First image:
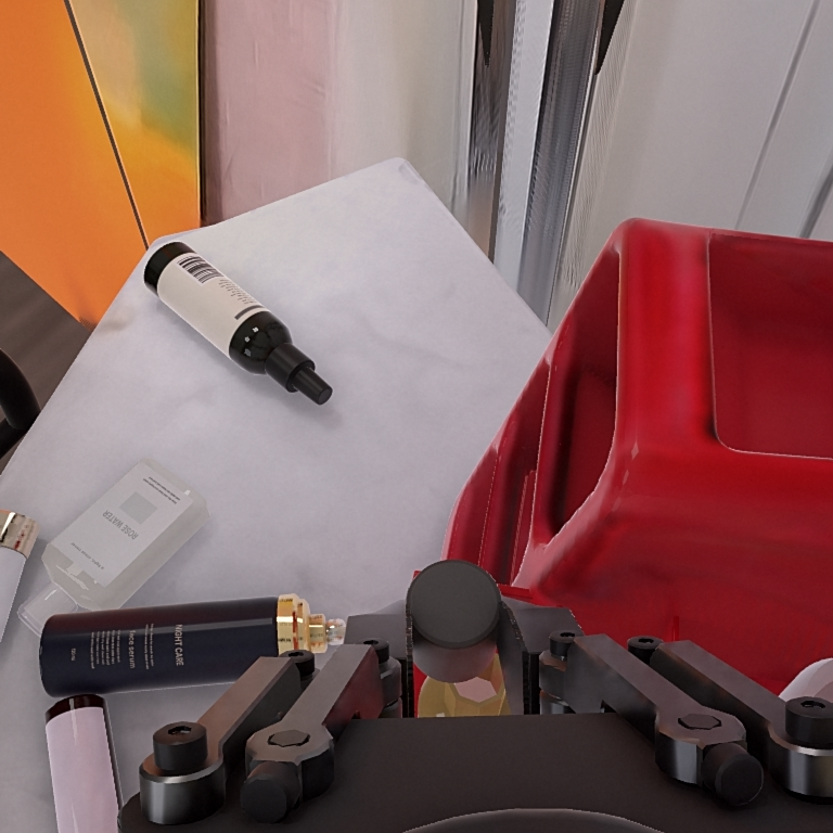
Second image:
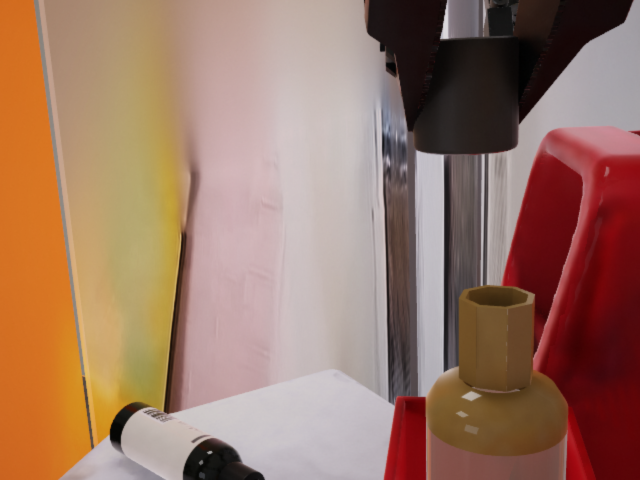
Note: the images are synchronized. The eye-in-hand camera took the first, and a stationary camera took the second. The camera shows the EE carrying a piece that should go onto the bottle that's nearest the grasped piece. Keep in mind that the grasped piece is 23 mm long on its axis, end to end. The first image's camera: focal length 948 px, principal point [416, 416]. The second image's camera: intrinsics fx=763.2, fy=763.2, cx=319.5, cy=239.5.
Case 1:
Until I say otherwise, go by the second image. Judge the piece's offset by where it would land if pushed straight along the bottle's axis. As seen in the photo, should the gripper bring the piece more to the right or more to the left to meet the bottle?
It should bring it more to the right.
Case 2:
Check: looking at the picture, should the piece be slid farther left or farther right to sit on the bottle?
Farther right
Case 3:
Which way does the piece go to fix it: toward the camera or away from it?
Away from the camera, 5.1 mm.
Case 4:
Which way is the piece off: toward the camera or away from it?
Toward the camera, 5.1 mm.
